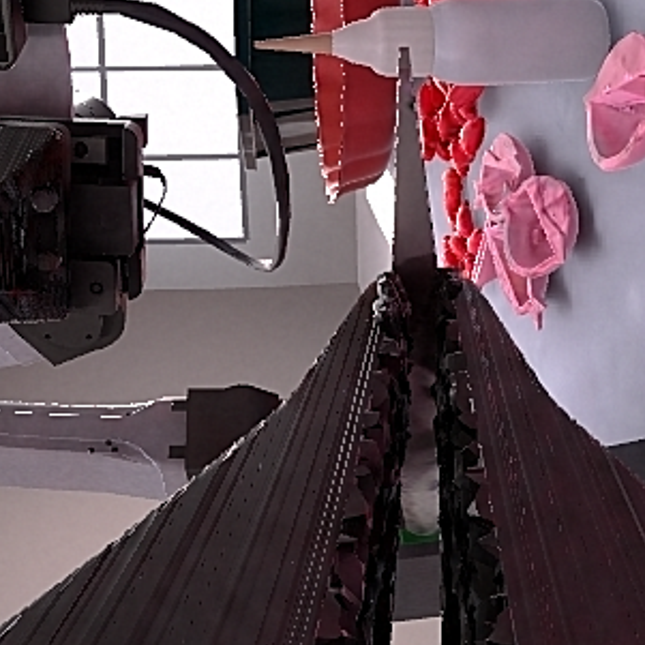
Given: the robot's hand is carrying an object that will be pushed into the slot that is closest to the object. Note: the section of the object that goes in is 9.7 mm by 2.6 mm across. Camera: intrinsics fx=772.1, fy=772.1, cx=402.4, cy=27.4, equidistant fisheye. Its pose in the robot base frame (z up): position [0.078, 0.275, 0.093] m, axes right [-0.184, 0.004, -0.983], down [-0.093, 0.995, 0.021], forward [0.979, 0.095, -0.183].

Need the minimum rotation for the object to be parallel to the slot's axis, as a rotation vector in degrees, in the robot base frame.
[6, -2, 4]
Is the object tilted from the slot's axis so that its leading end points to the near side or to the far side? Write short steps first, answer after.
Leading end at (427, 530)
50 mm back along its center line: (421, 418)
If it were straight, that would be at (453, 395)
The difference has a component of 25.4 px to the near side
At about 4.86 px/mm, that's 25.4 / 4.86 = 5.2 mm
Its back end leans asin(5.2 / 50) = 6° that way, so its leading end points to the far side
So: far side
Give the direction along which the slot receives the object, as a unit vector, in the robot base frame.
[0.36, 0.93, 0.00]
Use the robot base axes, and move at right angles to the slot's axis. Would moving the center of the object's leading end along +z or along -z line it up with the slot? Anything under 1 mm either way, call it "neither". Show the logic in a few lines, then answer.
Move right ≈ 0.1 mm, along [-0.33, 0.13, -0.94]
Move to the far side ≈ 0.0 mm, along [0.87, -0.33, -0.35]
z: 0.1 × -0.94 + 0.0 × -0.35 = -0.1 mm
So: neither
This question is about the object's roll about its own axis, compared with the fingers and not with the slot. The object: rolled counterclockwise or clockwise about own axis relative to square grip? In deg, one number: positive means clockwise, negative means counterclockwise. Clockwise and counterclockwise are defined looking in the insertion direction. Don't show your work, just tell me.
-2
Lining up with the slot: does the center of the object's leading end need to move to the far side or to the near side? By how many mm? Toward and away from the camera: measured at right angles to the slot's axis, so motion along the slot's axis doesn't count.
0.0 mm
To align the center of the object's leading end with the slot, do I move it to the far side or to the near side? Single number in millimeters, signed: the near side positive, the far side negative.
0.0
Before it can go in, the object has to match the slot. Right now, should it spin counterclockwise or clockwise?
counterclockwise
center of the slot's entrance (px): (427, 534)
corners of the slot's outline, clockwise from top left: (401, 530), (450, 524), (453, 537), (403, 543)
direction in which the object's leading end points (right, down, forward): [0.04, 0.86, 0.51]
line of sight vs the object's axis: 22°
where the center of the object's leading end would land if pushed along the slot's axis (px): (426, 534)
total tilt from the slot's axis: 8°
